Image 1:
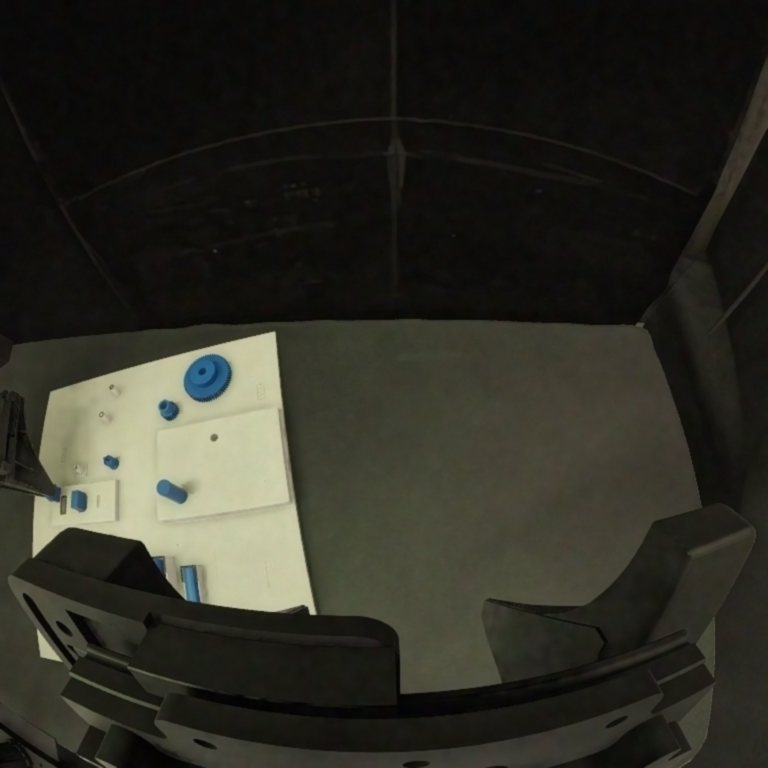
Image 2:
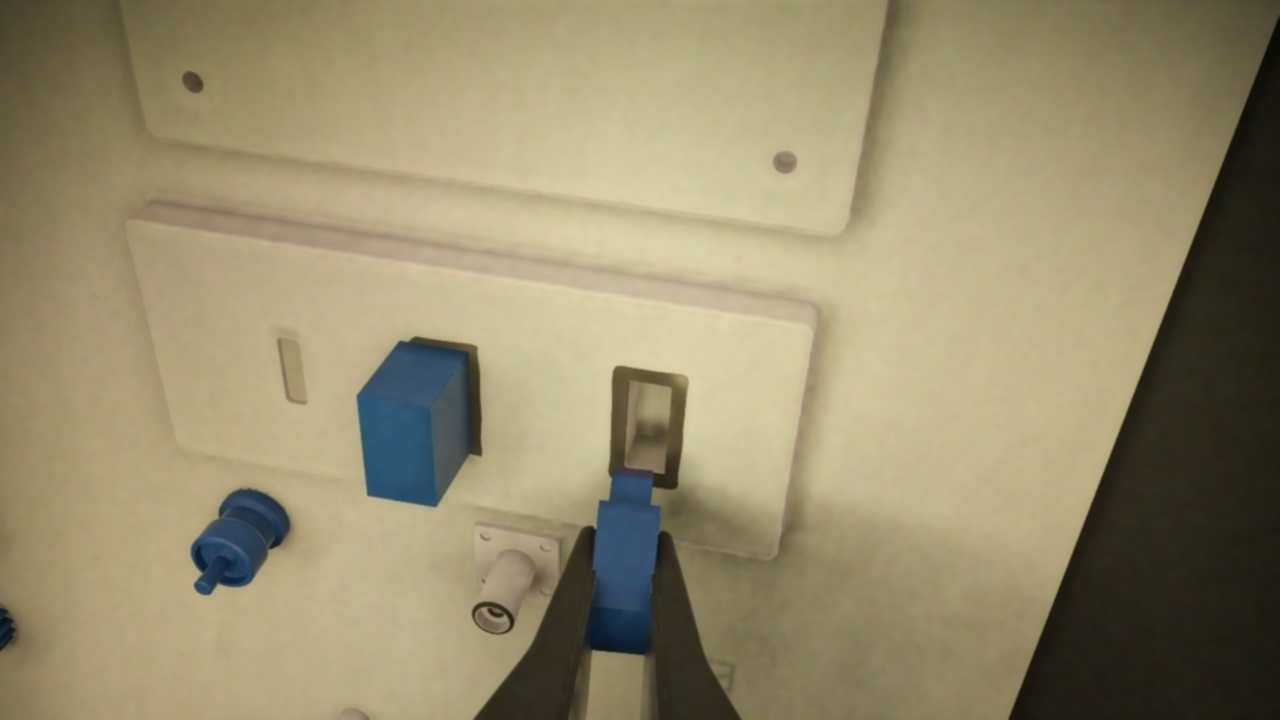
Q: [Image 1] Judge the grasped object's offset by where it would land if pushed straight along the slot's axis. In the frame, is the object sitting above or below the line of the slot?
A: Above
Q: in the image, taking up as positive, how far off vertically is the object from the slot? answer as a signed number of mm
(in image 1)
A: +9 mm
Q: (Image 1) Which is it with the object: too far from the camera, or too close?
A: Too far from the camera, 3 mm.
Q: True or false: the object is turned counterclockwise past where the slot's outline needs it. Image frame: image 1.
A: False
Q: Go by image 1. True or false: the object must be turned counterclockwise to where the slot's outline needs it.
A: True
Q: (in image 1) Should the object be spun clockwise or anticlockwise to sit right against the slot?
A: anticlockwise
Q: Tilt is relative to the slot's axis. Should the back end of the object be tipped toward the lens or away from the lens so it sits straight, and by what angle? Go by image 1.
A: Toward the lens, 8.8°
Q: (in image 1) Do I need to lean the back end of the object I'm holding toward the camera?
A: Yes.
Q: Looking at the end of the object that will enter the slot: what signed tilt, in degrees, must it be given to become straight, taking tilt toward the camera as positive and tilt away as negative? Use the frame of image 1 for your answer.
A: -8.8°
